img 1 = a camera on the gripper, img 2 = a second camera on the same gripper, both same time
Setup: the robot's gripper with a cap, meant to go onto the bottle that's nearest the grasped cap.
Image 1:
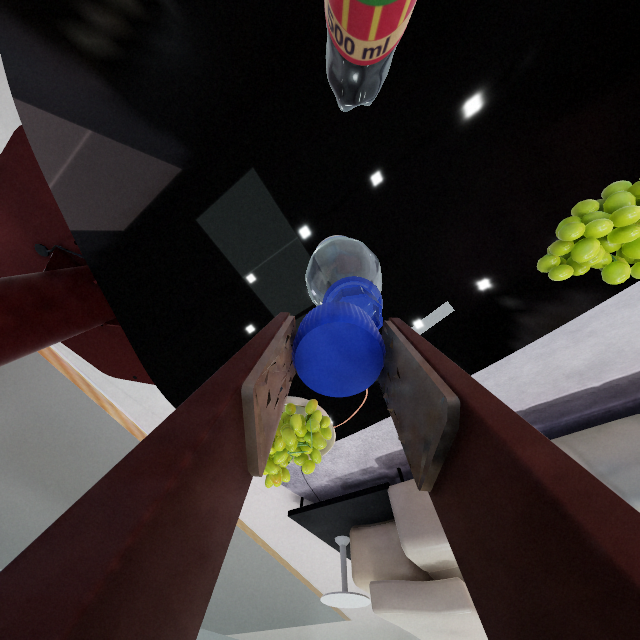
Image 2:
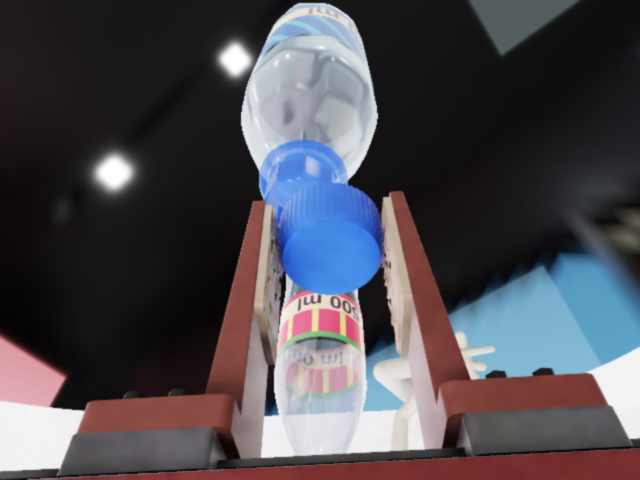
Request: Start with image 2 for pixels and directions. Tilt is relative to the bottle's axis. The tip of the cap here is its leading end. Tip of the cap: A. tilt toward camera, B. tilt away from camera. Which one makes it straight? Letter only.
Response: B
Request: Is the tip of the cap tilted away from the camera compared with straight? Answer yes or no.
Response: no
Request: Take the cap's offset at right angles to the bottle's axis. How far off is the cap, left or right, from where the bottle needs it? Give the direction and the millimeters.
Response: 9.3 mm right
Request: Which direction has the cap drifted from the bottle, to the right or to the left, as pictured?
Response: It has drifted to the right.
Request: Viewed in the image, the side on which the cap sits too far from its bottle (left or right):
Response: Right
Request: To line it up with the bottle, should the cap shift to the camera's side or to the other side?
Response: the other side
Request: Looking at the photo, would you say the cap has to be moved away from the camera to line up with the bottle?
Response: Yes
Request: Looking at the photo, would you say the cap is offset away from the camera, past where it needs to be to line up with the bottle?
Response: No
